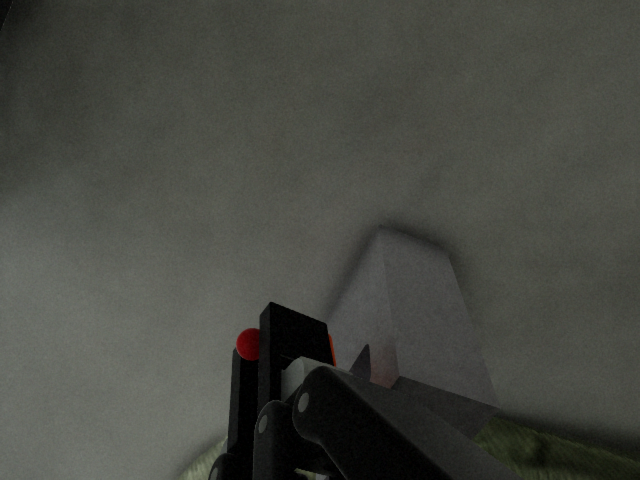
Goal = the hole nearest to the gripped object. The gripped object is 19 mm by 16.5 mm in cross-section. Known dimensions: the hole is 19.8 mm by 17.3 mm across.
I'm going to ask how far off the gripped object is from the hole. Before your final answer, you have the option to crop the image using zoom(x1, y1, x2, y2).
zoom(190, 270, 400, 480)
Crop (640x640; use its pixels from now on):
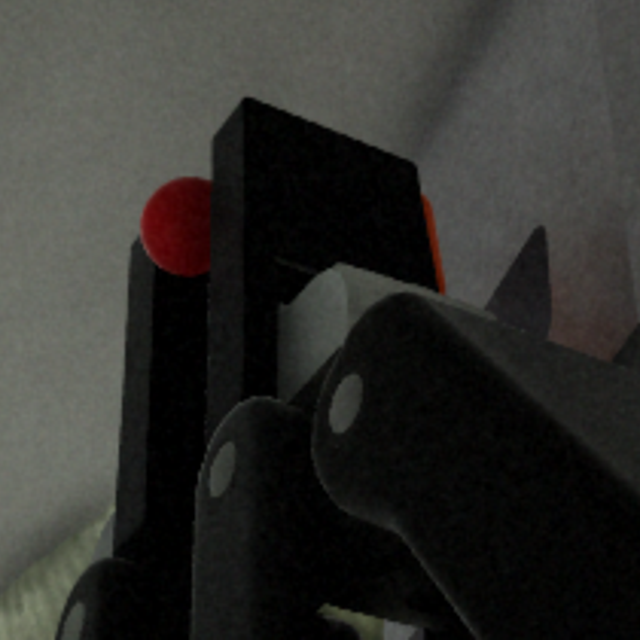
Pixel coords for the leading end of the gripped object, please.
(402, 296)
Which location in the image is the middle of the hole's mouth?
(509, 330)
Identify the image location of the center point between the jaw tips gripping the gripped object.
(279, 205)
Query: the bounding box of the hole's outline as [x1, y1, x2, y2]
[471, 212, 553, 452]
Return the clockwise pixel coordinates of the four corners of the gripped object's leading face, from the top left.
(438, 191), (458, 303), (364, 403), (352, 290)
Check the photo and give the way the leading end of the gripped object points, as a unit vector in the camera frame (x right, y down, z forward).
[0.84, 0.38, 0.39]
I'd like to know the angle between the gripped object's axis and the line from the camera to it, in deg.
61 degrees
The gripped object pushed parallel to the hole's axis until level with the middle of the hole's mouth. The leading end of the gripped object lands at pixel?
(500, 327)
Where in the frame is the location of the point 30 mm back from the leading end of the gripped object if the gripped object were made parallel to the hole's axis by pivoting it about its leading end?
(139, 211)
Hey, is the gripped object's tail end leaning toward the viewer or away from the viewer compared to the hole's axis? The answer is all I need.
toward
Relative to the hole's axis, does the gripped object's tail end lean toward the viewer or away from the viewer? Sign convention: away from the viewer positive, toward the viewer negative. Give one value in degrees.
-14
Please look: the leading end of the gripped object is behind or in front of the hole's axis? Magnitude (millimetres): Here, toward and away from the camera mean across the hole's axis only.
behind, 3.1 mm
